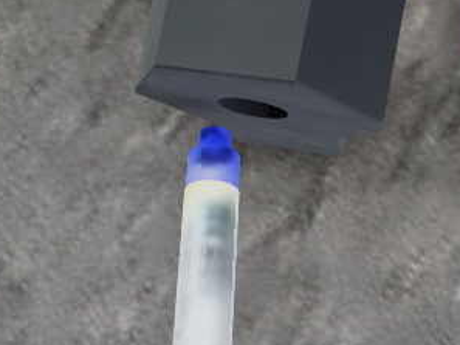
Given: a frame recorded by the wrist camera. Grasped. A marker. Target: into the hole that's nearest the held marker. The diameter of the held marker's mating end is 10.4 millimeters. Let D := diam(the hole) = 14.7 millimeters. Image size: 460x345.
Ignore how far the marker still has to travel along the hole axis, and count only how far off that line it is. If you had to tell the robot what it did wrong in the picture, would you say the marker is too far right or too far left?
I'd say it's too far left.
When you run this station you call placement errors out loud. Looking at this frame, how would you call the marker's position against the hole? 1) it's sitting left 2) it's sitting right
1
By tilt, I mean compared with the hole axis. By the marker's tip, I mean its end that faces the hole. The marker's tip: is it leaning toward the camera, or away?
away
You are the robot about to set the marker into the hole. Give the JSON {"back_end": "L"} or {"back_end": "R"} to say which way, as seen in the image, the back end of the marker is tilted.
{"back_end": "R"}
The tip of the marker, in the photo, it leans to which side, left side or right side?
left
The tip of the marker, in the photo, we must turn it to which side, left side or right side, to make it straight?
right
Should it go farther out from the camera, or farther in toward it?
Farther in toward the camera, 2.8 mm.
